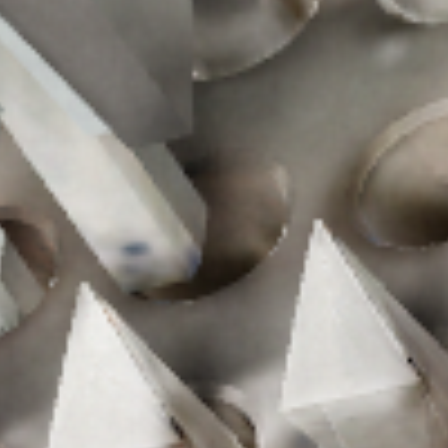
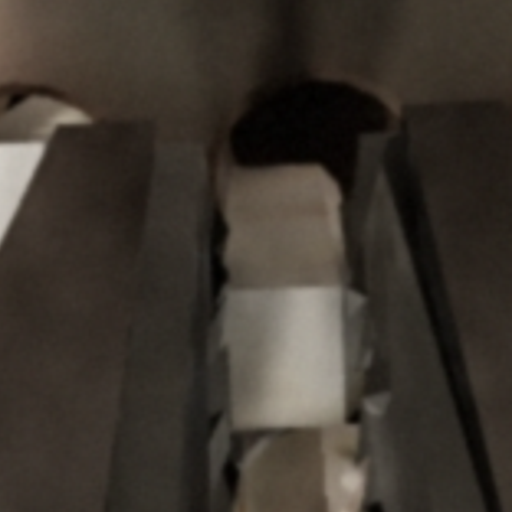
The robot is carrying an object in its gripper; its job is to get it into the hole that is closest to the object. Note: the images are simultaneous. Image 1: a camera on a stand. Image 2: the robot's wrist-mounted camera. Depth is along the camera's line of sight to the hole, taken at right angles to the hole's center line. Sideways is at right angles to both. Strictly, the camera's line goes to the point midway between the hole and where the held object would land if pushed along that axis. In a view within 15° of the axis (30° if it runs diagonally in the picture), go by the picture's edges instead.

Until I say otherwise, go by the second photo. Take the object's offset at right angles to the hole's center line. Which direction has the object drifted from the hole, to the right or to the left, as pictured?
It has drifted to the left.
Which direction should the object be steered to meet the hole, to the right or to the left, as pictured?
It should be steered to the right.
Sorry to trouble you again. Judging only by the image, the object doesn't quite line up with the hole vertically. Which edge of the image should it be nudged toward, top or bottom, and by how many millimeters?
Top, 1.8 mm
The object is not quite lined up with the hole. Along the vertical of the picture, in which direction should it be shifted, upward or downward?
Upward
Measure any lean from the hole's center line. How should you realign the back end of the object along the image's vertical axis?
Tilt it up
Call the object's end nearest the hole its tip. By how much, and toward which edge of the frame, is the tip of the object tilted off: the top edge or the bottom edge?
2.9° toward the top edge
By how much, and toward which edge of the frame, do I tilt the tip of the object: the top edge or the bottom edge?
2.9° toward the bottom edge
